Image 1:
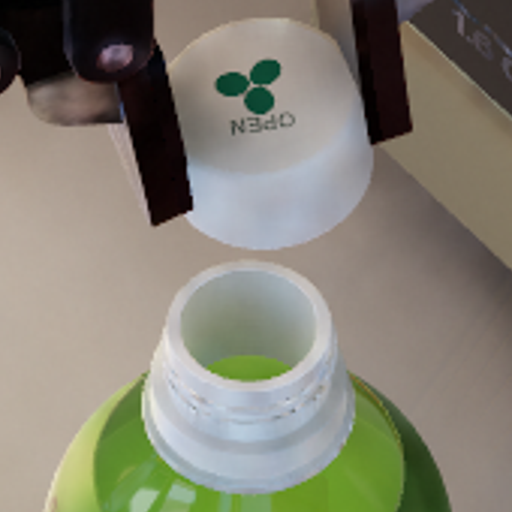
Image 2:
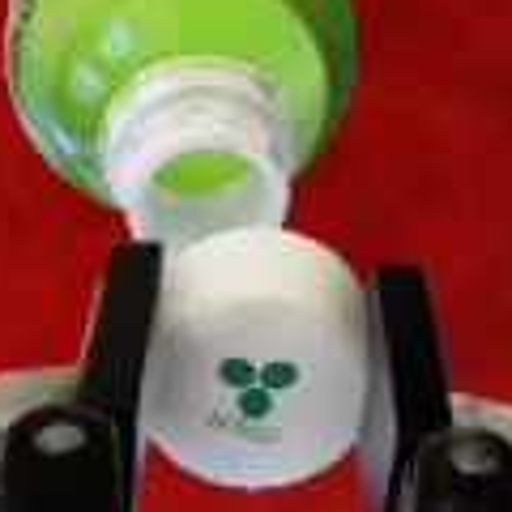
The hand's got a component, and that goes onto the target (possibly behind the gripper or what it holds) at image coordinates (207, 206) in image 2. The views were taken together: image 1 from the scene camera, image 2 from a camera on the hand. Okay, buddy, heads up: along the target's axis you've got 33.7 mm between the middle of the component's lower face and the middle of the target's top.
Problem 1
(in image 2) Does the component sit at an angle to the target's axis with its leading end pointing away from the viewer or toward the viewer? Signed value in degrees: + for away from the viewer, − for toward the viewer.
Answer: +2
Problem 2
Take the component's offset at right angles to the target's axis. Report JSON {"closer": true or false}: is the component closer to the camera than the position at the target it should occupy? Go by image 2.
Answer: {"closer": true}
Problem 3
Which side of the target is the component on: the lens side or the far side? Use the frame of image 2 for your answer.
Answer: the lens side
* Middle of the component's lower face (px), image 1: (271, 168)
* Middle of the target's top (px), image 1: (248, 324)
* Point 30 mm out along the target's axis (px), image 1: (249, 202)
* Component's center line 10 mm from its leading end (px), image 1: (263, 127)
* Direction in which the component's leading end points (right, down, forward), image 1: [0.14, 0.52, 0.84]
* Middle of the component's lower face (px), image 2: (257, 319)
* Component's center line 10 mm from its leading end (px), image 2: (256, 363)
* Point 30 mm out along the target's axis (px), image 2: (224, 316)
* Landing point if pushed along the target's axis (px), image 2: (234, 196)
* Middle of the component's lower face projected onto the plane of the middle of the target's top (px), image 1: (269, 307)
